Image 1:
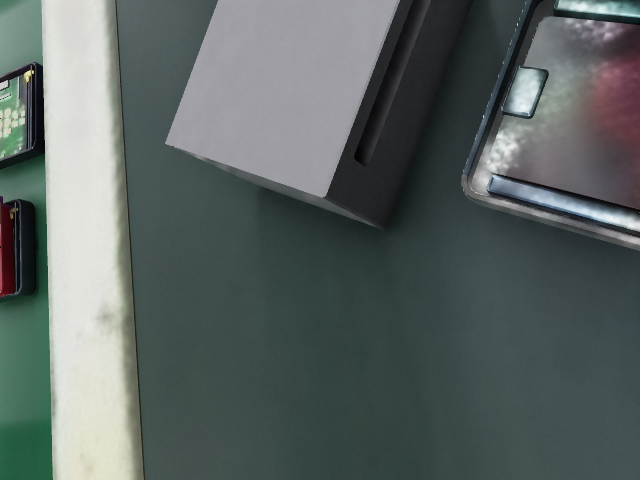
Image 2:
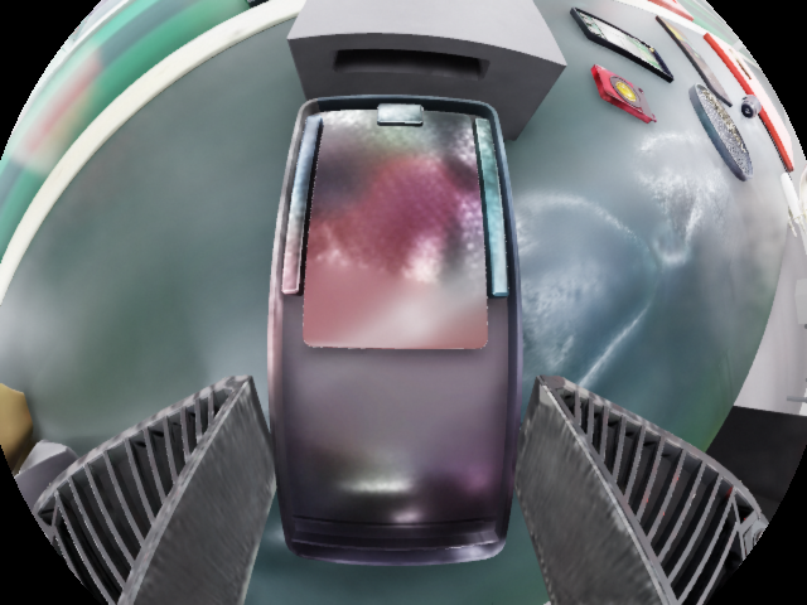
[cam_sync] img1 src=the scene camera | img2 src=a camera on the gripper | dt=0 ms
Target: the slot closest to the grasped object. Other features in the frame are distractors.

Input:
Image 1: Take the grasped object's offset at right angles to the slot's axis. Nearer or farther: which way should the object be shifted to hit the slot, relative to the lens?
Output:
Farther
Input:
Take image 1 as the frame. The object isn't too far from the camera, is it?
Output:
No, it isn't.
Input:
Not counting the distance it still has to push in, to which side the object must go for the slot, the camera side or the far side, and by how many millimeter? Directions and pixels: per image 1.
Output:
To the far side, 7.9 mm.
